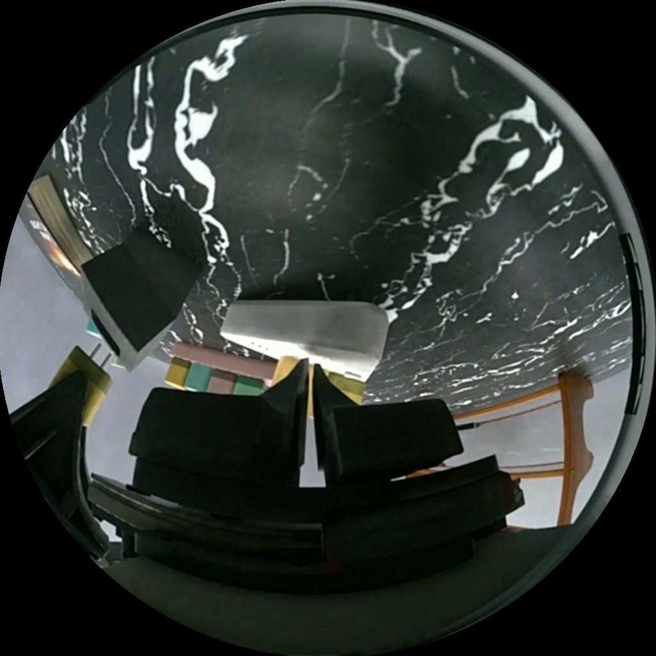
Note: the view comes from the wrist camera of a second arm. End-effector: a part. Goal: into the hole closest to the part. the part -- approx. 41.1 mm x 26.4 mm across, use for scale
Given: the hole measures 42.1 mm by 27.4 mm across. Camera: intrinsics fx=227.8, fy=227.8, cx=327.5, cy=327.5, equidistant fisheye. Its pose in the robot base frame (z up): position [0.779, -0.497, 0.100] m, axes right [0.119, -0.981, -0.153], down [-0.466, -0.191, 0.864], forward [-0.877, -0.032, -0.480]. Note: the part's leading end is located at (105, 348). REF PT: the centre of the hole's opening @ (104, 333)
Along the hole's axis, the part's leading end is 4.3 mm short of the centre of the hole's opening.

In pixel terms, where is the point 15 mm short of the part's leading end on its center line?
(95, 362)

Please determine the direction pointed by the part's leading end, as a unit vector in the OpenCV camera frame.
[0.19, -0.69, 0.69]

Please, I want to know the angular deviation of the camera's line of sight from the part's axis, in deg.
80

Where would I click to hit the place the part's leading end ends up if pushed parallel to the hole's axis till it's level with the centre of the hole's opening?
(109, 345)

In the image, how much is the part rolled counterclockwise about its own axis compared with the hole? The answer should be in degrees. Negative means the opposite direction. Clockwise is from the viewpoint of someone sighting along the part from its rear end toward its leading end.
6

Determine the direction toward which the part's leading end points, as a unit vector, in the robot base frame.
[-0.26, -0.08, -0.96]

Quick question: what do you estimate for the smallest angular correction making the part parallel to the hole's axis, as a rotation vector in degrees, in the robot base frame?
[-6, 8, 1]

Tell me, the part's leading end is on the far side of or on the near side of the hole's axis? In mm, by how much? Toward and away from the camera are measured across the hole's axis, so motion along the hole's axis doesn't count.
Hard to tell from this view: somewhere between 3 mm to the far side and 20 mm to the far side. I'd look again from closer, or from another side.

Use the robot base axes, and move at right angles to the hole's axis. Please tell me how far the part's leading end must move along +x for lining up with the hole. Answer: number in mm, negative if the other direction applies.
14

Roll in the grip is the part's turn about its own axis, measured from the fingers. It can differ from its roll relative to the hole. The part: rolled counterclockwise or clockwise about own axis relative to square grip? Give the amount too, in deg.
8 degrees counterclockwise

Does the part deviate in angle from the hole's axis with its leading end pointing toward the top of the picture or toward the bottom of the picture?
Up

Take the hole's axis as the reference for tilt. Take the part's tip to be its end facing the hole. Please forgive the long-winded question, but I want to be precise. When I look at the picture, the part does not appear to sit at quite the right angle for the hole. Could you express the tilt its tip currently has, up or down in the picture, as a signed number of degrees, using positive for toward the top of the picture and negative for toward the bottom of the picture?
+10°

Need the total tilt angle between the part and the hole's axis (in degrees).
10
